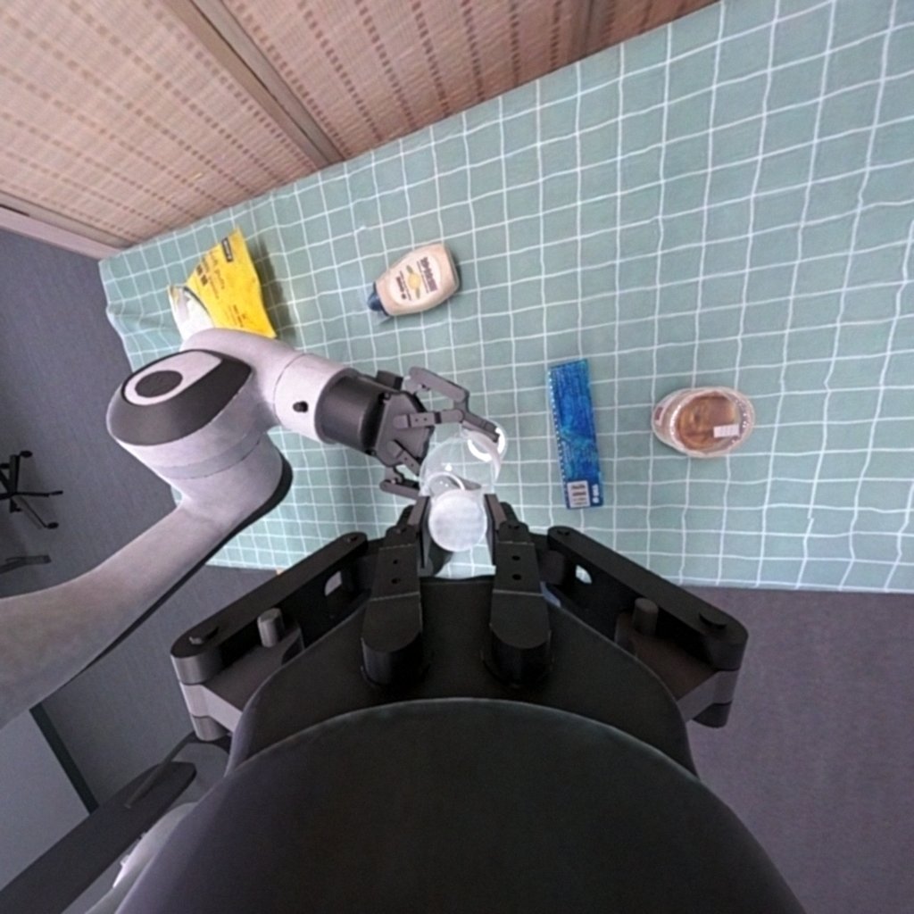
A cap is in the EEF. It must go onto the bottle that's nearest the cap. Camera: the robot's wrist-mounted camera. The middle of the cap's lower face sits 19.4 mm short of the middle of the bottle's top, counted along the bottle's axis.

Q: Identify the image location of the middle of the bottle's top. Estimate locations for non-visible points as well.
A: x=437, y=500

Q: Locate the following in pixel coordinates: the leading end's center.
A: x=457, y=515

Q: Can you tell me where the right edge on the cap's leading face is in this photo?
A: x=484, y=515

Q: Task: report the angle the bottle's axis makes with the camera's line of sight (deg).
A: 29

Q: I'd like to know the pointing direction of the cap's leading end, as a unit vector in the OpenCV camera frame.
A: [-0.01, -0.15, 0.99]

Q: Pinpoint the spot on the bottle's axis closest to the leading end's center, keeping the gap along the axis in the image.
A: x=426, y=513

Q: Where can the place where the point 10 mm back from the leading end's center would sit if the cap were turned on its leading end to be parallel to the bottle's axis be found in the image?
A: x=452, y=523

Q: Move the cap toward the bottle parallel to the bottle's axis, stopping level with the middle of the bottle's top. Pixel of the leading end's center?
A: x=465, y=502

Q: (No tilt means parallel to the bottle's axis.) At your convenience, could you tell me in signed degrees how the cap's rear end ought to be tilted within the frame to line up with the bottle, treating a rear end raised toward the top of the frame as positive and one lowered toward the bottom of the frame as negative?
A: -5°
